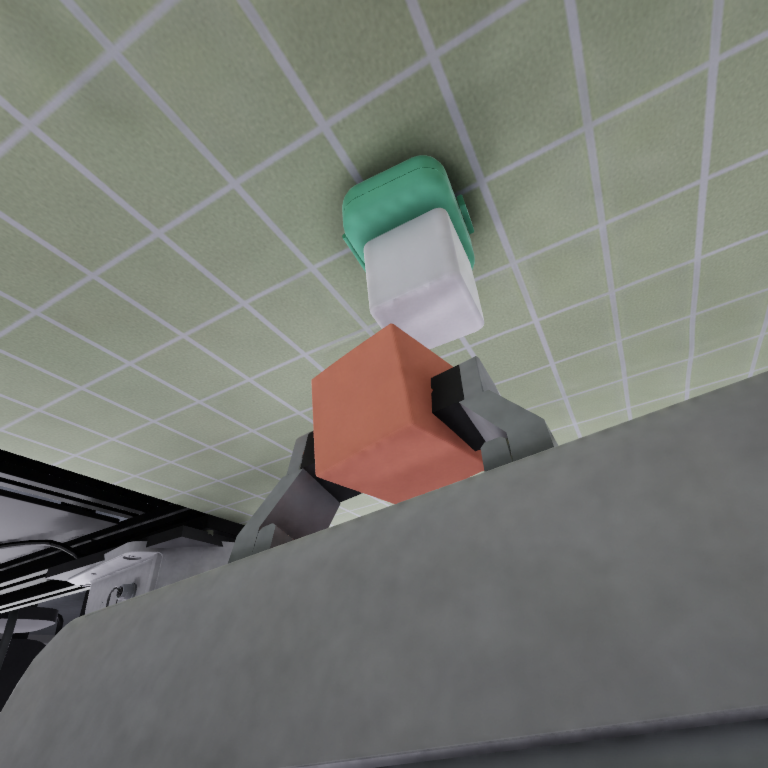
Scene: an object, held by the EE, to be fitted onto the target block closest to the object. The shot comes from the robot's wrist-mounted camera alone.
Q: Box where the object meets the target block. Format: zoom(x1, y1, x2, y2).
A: zoom(230, 200, 610, 580)
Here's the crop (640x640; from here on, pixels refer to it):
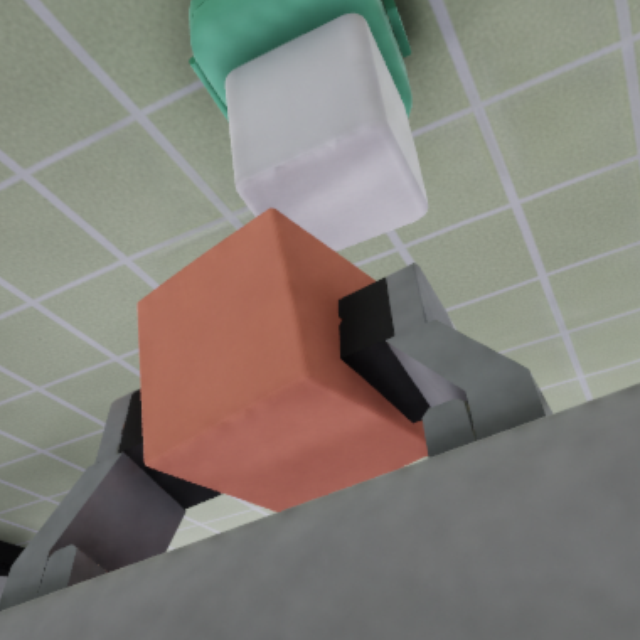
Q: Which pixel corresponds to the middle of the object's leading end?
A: x=267, y=297
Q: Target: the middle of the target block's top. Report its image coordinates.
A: x=334, y=203
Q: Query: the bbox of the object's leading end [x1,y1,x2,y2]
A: [134, 201, 395, 370]
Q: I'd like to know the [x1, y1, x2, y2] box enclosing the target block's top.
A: [225, 118, 434, 270]
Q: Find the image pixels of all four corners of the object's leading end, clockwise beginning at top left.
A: x=134, y=304, x=271, y=201, x=395, y=290, x=264, y=370
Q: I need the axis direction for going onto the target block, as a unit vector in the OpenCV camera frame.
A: [-0.09, -0.82, 0.56]
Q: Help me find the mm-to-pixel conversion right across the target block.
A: 4.9
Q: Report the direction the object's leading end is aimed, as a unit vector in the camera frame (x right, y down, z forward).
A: [-0.10, -0.78, 0.62]
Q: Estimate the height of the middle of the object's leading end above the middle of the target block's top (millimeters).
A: 22.5
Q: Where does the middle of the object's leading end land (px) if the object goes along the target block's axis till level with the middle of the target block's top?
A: x=256, y=207
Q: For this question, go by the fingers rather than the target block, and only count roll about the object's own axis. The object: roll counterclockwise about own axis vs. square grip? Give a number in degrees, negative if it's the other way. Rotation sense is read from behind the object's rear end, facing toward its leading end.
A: 12
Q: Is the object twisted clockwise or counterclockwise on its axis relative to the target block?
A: counterclockwise
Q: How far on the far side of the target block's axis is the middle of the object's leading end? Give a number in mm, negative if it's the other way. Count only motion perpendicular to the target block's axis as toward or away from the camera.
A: -2.6
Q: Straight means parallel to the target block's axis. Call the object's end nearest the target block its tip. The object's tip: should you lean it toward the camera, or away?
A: toward
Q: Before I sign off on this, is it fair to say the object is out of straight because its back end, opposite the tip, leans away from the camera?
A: No
